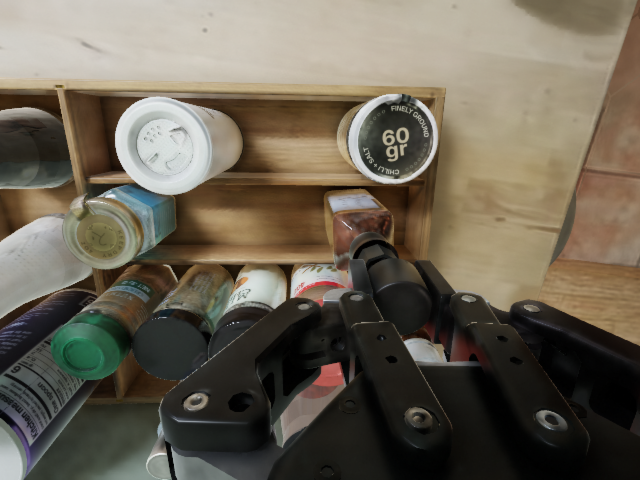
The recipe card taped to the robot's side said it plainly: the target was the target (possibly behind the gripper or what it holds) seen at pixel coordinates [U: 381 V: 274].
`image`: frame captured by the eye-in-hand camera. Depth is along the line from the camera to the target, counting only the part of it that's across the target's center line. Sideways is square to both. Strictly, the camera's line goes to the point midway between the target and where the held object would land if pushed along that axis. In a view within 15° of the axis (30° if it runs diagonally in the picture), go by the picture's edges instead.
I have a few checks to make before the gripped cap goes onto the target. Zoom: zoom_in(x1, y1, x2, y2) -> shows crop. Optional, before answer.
zoom_in(340, 220, 460, 340)
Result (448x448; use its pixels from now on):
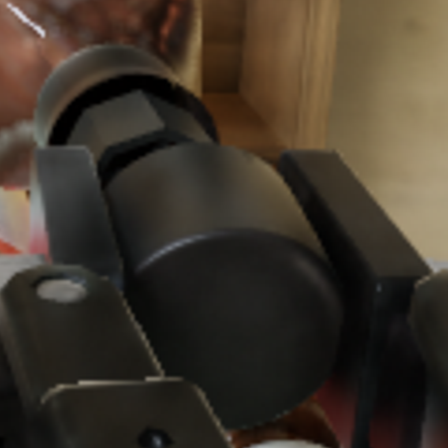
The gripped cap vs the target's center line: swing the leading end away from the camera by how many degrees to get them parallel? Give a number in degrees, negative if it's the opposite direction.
5.2
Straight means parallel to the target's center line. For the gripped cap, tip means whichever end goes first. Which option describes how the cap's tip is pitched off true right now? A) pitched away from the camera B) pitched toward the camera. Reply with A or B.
B
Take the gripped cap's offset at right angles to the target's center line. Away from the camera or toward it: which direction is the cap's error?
Toward the camera.
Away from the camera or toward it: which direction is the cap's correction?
Away from the camera.
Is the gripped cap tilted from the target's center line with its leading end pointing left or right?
right
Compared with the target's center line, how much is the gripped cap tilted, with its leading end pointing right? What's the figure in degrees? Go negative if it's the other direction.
6.8
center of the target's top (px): (155, 204)
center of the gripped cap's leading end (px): (191, 236)
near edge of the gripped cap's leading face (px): (143, 155)
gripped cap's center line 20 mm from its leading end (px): (225, 336)
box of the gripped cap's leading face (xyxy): [85, 142, 299, 324]
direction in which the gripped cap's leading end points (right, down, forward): [0.00, -0.43, 0.90]
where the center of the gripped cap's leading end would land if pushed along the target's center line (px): (162, 188)
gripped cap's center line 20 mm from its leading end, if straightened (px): (238, 314)
